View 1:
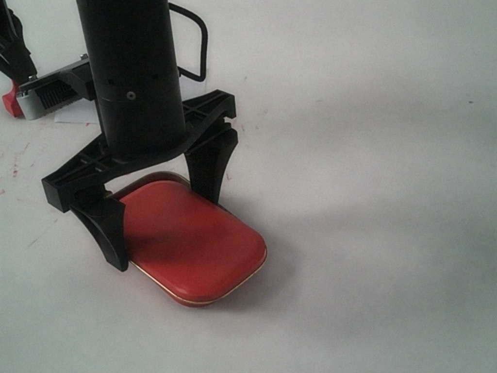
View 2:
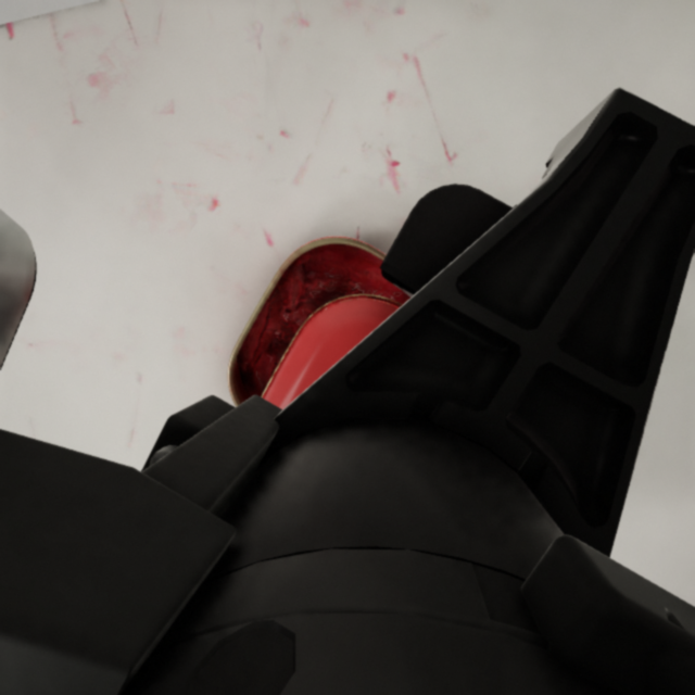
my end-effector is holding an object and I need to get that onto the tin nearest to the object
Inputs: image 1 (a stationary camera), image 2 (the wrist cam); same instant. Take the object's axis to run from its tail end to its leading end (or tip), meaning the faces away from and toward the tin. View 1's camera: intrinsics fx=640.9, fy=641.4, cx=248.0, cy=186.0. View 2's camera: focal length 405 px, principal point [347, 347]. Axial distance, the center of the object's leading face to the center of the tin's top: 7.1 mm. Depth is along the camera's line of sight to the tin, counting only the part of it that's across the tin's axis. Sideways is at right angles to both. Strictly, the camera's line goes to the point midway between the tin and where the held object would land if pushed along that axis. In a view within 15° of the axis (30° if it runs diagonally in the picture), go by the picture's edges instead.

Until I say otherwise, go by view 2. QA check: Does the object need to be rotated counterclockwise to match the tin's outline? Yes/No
No
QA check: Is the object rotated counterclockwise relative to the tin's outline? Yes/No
Yes
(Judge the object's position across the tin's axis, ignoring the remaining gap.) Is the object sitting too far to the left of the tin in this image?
No
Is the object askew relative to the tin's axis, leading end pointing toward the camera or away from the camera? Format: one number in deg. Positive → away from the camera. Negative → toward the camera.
5
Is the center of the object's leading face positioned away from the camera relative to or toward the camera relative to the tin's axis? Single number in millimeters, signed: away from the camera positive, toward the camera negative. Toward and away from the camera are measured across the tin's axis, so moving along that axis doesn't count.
22.3
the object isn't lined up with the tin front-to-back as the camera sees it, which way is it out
back, away from the camera
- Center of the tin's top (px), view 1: [177, 224]
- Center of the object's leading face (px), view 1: [181, 239]
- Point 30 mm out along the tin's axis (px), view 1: [175, 198]
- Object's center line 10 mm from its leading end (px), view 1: [180, 229]
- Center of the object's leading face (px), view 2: [434, 455]
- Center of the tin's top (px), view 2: [407, 399]
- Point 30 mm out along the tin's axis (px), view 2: [422, 434]
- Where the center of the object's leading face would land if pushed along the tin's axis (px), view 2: [430, 446]
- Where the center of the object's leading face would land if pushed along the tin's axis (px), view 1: [181, 245]
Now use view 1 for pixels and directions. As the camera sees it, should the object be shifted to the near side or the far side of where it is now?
the far side
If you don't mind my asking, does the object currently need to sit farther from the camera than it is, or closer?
farther
